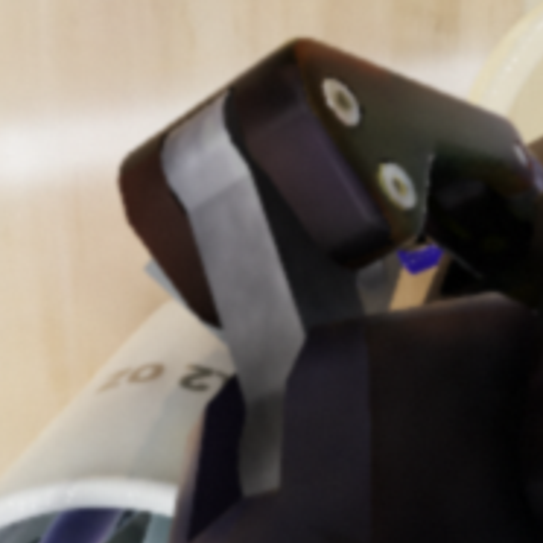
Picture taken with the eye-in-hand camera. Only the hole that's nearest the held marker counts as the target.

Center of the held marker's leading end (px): x=408, y=258
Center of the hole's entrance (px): x=366, y=263
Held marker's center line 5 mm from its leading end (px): x=423, y=250
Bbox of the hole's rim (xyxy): [347, 238, 384, 290]
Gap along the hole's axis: 16.3 mm
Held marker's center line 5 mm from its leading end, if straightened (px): x=423, y=251
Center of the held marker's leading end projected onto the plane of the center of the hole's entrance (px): x=361, y=281
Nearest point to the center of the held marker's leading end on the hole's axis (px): x=411, y=241
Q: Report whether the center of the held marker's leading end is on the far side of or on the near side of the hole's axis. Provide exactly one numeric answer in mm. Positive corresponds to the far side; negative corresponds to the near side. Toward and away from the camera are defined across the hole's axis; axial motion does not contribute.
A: -5.5
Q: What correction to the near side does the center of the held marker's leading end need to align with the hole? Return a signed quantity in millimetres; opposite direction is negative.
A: -5.5
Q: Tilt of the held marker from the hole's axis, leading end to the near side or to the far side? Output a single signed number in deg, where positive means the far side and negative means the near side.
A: -4
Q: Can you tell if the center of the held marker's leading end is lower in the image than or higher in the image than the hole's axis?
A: Lower
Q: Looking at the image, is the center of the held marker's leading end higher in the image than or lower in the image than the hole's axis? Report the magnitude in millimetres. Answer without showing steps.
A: 3.8 mm lower
